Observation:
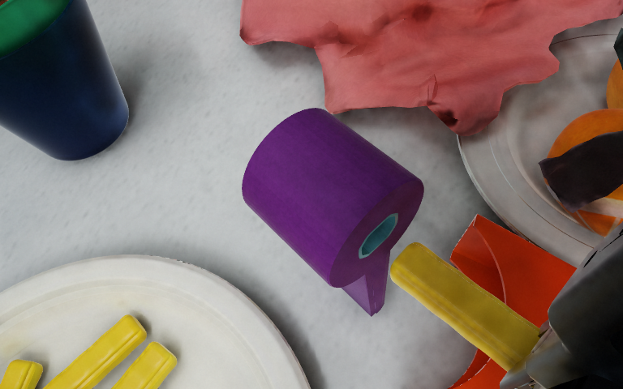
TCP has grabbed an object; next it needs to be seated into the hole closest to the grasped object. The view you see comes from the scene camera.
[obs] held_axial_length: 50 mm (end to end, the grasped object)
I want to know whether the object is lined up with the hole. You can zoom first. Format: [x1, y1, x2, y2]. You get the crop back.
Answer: [310, 150, 540, 380]
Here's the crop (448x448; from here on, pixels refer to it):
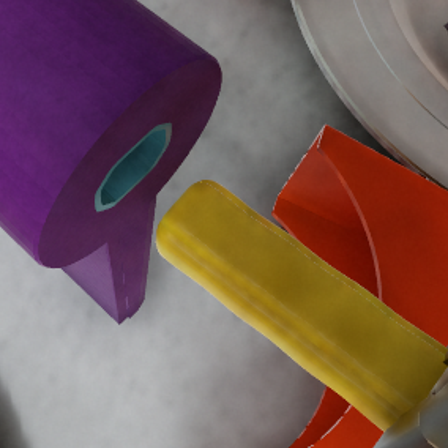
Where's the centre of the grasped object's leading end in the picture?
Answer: (175, 208)
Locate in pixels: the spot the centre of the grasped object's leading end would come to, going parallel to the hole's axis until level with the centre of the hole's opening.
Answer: (134, 173)
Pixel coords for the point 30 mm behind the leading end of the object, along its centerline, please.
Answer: (360, 348)
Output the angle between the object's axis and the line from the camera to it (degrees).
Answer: 78°
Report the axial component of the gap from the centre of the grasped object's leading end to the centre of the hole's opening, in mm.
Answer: 8.0 mm
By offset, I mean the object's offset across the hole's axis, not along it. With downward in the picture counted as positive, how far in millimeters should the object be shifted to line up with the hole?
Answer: -0.6 mm
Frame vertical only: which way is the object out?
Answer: Toward the bottom
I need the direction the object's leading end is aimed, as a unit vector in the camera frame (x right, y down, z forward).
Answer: [-0.72, -0.55, 0.43]
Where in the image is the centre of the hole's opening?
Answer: (133, 167)
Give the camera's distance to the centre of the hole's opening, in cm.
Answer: 13.3 cm
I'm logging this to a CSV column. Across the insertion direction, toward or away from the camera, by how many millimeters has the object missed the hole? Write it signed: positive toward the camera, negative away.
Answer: -2.2
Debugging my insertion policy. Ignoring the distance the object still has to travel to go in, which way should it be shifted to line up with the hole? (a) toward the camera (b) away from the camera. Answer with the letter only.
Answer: a
